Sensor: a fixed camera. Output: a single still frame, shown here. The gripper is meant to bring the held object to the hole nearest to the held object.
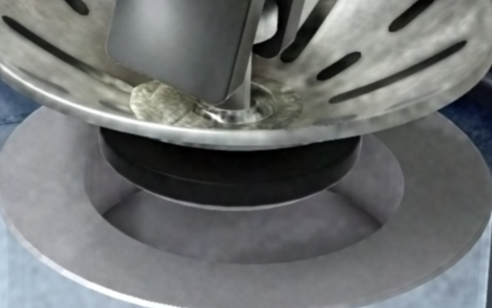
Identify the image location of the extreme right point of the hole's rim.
(404, 182)

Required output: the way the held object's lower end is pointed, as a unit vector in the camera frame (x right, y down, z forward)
[-0.03, 0.90, 0.44]

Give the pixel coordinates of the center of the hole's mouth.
(243, 177)

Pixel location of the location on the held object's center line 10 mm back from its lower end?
(231, 104)

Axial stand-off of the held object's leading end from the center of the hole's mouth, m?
0.0024 m

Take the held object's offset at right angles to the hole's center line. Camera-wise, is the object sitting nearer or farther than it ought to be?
farther

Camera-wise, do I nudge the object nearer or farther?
nearer

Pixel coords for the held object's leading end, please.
(229, 160)

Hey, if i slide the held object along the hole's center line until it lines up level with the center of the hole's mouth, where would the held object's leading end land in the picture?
(228, 173)

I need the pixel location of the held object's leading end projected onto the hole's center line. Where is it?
(244, 164)

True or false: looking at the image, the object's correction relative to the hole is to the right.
True

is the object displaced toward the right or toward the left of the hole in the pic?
toward the left

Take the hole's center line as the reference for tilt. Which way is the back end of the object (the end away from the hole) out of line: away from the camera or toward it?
Away from the camera

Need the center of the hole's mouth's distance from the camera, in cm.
53.3 cm
